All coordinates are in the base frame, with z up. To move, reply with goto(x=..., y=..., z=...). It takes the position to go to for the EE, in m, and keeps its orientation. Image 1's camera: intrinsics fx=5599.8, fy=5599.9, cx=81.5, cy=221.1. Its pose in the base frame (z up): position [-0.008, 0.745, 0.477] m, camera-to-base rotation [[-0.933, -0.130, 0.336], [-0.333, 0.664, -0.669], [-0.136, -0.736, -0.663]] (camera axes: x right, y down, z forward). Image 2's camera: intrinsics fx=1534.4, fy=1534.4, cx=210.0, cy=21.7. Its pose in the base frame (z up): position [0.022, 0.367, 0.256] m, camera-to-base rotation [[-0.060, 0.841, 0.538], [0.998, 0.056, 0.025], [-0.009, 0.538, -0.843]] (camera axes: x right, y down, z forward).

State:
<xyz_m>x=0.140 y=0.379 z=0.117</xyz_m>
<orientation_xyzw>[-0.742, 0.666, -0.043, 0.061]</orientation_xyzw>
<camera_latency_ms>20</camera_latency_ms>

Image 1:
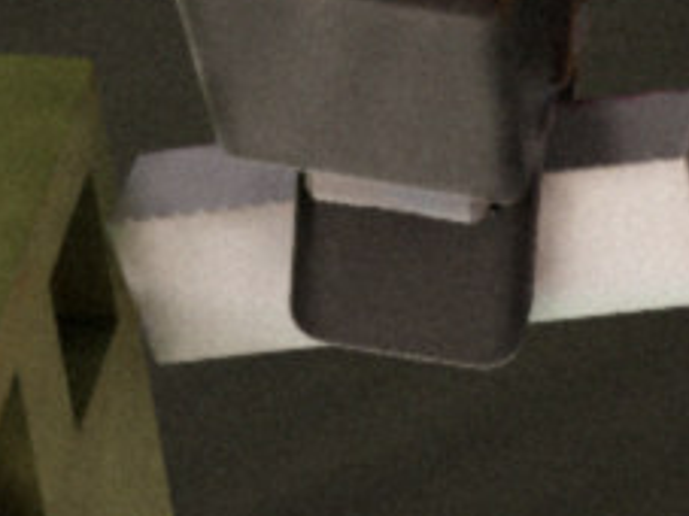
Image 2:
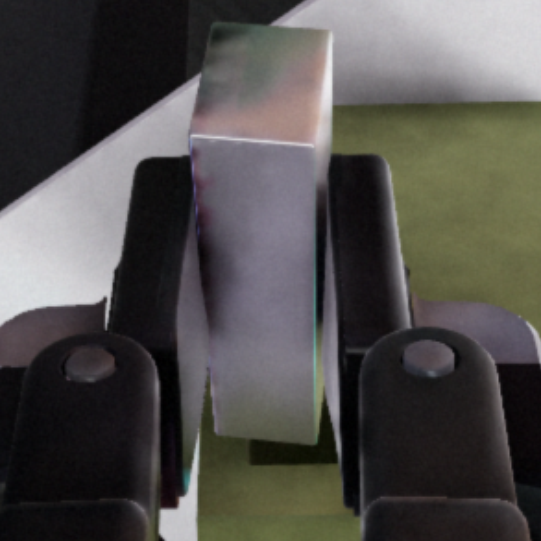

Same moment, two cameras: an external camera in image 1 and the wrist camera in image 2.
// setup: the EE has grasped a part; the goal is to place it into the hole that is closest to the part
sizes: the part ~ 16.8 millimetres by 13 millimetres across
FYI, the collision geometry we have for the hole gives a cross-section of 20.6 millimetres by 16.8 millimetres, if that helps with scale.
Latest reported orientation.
[-0.742, 0.666, -0.043, 0.061]
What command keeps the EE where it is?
goto(x=0.140, y=0.379, z=0.117)
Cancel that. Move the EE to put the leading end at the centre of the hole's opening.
goto(x=0.145, y=0.384, z=0.115)
